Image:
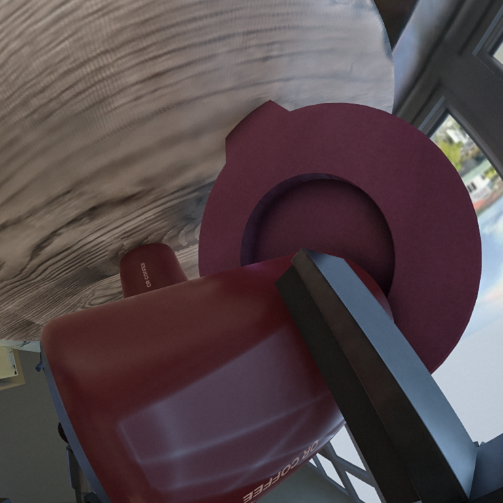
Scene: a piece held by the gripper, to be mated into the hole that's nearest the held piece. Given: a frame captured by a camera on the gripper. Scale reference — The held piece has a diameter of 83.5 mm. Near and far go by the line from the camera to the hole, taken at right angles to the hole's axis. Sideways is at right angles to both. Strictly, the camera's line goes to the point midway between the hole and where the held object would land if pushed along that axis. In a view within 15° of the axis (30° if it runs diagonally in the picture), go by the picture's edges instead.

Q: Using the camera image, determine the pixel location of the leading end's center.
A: (312, 333)
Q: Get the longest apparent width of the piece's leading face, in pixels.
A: 158 px
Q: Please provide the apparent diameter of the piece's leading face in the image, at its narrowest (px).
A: 140 px
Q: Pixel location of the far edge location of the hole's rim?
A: (245, 287)
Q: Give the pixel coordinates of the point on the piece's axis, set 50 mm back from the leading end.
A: (250, 371)
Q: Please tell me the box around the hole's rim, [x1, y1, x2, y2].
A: [240, 173, 394, 344]
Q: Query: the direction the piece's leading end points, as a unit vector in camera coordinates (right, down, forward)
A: [0.62, -0.03, 0.78]
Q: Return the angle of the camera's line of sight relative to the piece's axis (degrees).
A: 31°
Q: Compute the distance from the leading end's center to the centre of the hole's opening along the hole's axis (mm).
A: 2 mm
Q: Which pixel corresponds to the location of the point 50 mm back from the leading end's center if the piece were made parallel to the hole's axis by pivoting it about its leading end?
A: (251, 370)
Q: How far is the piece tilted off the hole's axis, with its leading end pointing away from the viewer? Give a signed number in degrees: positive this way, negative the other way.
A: 0
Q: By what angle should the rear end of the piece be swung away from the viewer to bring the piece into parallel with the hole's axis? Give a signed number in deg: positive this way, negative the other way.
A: 0
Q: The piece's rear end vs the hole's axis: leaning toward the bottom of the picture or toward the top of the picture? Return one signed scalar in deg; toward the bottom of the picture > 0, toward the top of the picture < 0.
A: 1
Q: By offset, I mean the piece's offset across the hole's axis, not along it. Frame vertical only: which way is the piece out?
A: Toward the bottom
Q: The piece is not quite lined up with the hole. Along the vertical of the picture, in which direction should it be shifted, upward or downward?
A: Upward
